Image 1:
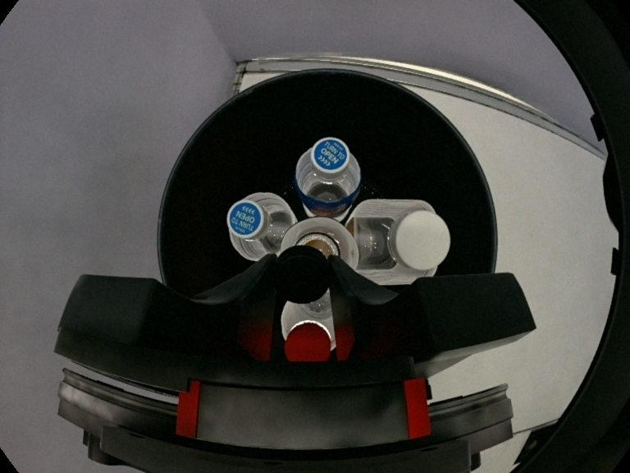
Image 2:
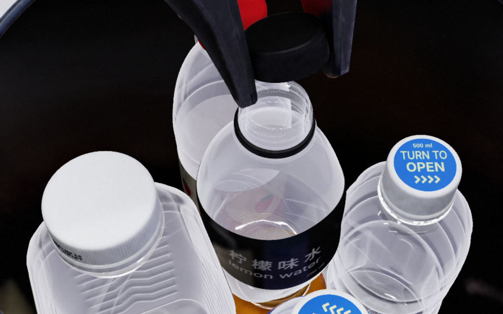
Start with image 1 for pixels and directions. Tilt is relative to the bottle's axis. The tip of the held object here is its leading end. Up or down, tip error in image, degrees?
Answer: Up 22°

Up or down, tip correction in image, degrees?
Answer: Down 22°

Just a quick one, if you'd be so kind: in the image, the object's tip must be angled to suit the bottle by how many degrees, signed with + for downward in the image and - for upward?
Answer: +22°

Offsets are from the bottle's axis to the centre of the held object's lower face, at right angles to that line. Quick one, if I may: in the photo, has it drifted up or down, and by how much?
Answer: Down, 6.8 mm

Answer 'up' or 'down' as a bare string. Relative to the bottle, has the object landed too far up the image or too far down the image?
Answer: down

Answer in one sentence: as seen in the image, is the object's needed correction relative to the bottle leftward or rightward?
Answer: Its needed correction is rightward.

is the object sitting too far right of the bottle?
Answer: no

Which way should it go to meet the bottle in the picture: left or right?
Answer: Right

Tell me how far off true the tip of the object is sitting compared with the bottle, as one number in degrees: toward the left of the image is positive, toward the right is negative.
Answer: 5°

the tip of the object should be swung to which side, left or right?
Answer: right
